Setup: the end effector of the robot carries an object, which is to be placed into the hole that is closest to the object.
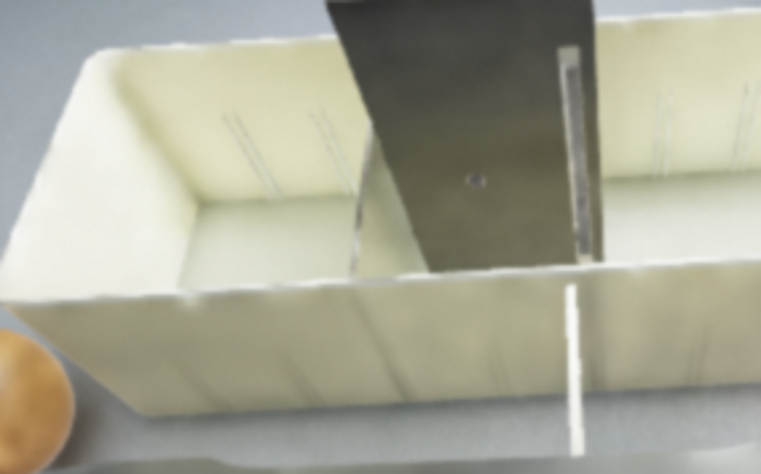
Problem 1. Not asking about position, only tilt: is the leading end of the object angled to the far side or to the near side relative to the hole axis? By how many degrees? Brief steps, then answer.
If it were straight, the object would be seen about 55° from end-on
It's seen about 61° from end-on
Its tail end leans 61 - 55 = 6° to the far side, so its leading end points to the near side
Answer: 6° to the near side

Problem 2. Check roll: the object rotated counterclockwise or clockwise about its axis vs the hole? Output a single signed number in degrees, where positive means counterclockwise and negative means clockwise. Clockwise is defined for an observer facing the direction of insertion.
-2

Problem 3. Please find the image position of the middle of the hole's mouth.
(578,173)

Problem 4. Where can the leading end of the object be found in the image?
(575,360)

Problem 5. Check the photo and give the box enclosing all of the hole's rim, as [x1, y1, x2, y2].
[560, 62, 591, 255]

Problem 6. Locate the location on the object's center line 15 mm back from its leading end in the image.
(577,411)

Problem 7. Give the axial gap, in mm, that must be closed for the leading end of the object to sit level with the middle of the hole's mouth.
69.4 mm

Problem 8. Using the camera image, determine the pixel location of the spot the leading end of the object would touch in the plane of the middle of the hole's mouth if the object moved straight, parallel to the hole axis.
(567,175)

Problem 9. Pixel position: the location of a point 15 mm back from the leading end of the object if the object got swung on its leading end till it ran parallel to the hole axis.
(577,408)
